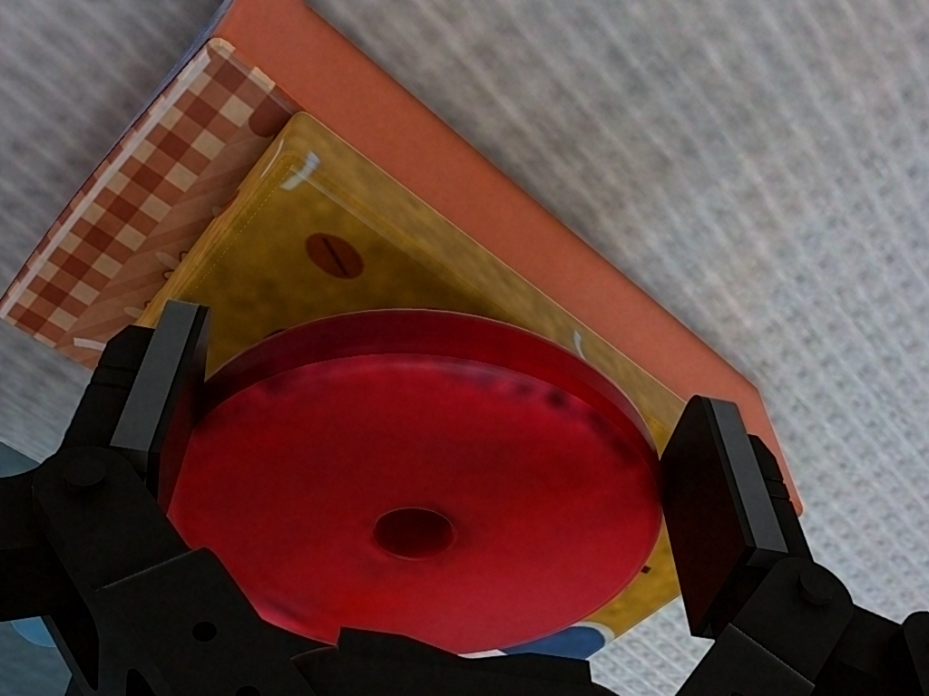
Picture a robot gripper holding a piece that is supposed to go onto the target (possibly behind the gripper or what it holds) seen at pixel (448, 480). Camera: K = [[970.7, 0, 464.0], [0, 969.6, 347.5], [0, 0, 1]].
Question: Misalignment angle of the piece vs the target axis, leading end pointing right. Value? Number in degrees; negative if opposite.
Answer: 1
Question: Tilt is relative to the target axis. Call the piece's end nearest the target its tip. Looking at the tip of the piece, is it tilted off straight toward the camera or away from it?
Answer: Toward
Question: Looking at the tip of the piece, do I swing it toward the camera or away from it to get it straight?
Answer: Away
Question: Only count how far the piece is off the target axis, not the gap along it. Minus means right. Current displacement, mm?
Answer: 6.8 mm
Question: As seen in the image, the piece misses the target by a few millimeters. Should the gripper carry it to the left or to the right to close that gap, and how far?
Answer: To the right, 6.8 mm
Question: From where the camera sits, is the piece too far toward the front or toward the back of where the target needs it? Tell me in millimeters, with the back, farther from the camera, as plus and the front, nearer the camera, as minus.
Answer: -24.9 mm
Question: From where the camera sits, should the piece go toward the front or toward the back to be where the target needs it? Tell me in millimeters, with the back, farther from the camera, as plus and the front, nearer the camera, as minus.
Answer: +24.9 mm
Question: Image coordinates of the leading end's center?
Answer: (417, 481)
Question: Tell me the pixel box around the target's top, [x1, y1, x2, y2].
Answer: [61, 156, 810, 684]
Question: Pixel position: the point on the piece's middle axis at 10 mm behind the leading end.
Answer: (414, 521)
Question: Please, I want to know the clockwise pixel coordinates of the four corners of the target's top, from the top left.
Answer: (283, 156), (810, 512), (553, 684), (61, 446)
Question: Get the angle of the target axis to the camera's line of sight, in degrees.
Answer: 46
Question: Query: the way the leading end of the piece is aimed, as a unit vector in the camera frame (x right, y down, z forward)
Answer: [0.01, -0.68, 0.73]
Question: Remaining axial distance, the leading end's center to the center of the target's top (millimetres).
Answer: 24.6 mm
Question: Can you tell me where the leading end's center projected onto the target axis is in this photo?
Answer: (448, 563)
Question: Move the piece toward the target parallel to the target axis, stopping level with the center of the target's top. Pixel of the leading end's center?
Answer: (420, 399)
